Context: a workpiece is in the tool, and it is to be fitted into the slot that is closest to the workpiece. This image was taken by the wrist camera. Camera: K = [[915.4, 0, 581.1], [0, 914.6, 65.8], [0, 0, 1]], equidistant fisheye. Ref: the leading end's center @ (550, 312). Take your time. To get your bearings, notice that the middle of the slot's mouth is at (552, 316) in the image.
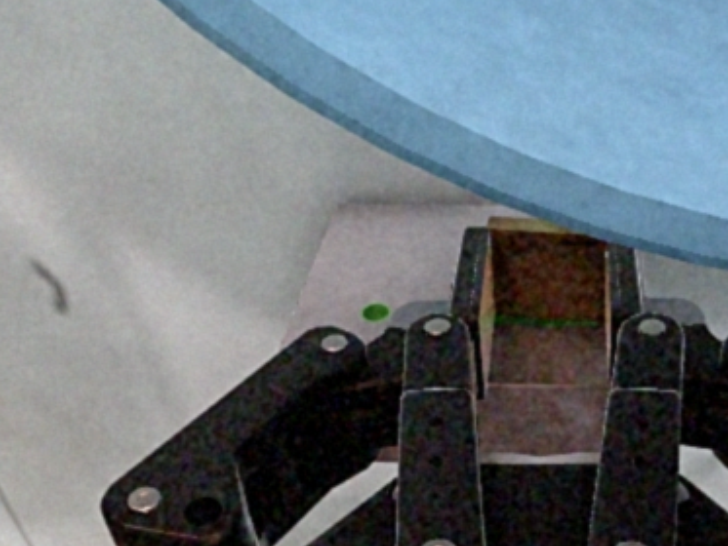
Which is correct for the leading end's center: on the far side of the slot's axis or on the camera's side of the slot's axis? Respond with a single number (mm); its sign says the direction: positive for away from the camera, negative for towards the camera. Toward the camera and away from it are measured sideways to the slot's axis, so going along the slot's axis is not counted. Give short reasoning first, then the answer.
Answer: Leading end at (550, 312), slot at (552, 316)
Gap along the axis ≈ 1.1 mm
Pushed straight in, it lands at (551, 316)
Its miss has a component of 0.0 px towards the camera
Scale that way ≈ 2.7 px/mm
Offset = 0.0 / 2.7 = 0.0 mm
Final answer: 0.0
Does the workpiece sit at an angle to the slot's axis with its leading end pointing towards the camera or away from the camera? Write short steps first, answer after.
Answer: If it were straight, the workpiece would be seen about 50° from end-on
It's seen about 54° from end-on
Its tail end leans 54 - 50 = 4° away from the camera, so its leading end points towards the camera
Final answer: towards
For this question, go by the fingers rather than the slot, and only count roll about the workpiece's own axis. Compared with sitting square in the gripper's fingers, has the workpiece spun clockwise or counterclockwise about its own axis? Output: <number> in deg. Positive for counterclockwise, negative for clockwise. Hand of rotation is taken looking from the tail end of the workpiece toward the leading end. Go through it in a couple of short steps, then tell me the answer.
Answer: Across its leading end, its midline runs from (492, 308) to (610, 316)
Square in the fingers, that would run from (491, 312) to (610, 312)
So it's rolled about 7° clockwise
Final answer: -7
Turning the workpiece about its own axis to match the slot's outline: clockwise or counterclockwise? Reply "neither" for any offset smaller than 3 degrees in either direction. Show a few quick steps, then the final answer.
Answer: Across its leading end, its midline runs from (492, 308) to (610, 316)
Matched to the slot, that would run from (491, 311) to (610, 312)
So it's rolled about 6° clockwise
Final answer: counterclockwise
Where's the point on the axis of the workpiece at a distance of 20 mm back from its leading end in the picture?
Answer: (549, 241)
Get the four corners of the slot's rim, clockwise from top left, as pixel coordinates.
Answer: (492, 307), (613, 307), (614, 324), (490, 324)
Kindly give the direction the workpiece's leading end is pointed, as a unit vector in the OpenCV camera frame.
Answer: [0.00, 0.93, 0.36]
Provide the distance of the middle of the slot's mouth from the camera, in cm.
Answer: 21.8 cm
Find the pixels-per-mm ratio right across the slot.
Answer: 4.2
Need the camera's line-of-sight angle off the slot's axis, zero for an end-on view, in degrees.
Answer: 50 degrees
